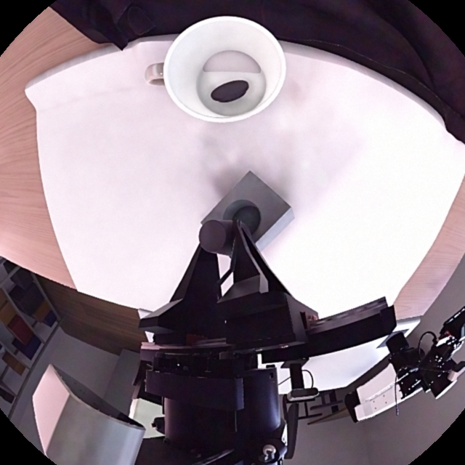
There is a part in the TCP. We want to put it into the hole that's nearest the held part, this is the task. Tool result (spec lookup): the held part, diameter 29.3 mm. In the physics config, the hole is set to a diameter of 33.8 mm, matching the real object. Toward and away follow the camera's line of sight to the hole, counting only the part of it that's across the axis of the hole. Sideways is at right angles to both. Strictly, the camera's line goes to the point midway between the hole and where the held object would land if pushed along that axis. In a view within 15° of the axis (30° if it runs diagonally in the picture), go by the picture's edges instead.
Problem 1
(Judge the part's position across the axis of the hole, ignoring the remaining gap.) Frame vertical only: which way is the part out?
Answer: Toward the bottom
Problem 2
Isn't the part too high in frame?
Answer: No
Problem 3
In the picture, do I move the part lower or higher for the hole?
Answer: Move it higher in the picture.
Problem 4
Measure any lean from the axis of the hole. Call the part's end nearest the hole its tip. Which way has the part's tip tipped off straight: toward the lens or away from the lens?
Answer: Toward the lens, by 2.9°.
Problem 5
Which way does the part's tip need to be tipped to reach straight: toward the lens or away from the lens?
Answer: Away from the lens, by 2.9°.
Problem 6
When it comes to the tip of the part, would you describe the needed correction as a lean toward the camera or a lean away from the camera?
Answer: Away
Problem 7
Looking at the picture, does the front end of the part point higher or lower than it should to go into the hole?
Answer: higher
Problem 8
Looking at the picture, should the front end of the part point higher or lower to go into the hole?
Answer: lower
